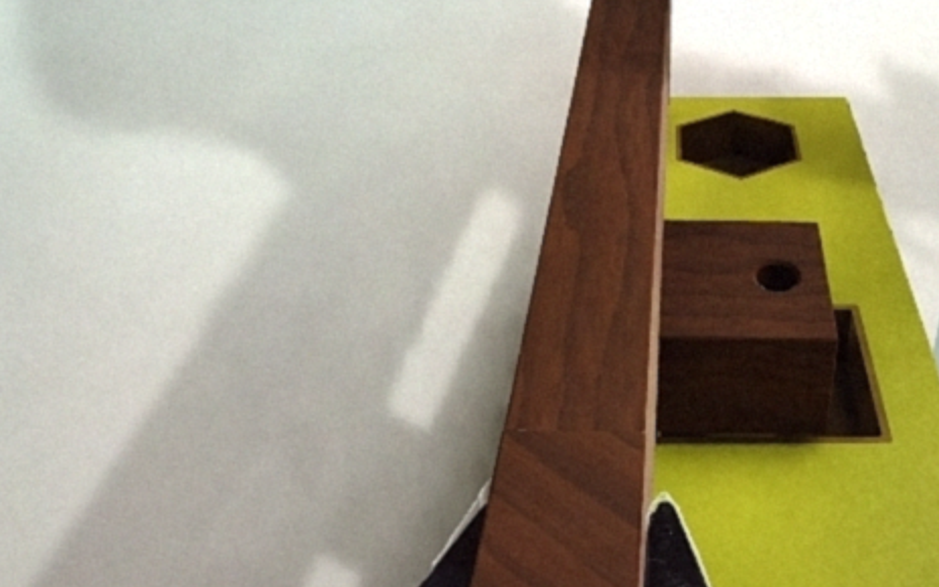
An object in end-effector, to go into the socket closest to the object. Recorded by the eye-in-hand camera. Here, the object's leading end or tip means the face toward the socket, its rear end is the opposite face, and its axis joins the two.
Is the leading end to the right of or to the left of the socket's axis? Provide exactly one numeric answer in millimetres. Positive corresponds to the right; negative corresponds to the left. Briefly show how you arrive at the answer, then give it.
Leading end at (720, 367), socket at (762, 368)
Gap along the axis ≈ 3.0 mm
Pushed straight in, it lands at (720, 380)
Its miss has a component of 41.6 px to the left
Scale that way ≈ 5.93 px/mm
Offset = 41.6 / 5.93 = 7.0 mm
=> -7.0

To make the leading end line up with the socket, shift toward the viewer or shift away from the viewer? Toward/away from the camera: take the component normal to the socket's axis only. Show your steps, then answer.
Leading end at (720, 367), socket at (762, 368)
Gap along the axis ≈ 3.0 mm
Pushed straight in, it lands at (720, 380)
Its miss has a component of 15.3 px toward the viewer
Scale that way ≈ 4.14 px/mm
Offset = 15.3 / 4.14 = 3.7 mm
=> away

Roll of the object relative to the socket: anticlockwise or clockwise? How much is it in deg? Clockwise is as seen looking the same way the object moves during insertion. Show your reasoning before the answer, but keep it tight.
Across its leading end, its midline runs from (624, 365) to (817, 368)
Matched to the socket, that would run from (624, 366) to (817, 367)
So it's rolled about 1° clockwise
=> clockwise, 1 deg

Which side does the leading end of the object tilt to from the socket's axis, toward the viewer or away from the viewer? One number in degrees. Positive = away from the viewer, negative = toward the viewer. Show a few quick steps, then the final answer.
If it were straight, the object would be seen about 48° from end-on
It's seen about 45° from end-on
Its rear end leans 48 - 45 = 3° toward the viewer, so its leading end points away from the viewer
=> +3
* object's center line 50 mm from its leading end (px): (732, 109)
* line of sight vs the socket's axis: 48 deg
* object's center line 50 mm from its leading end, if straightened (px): (728, 99)
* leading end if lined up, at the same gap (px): (763, 354)
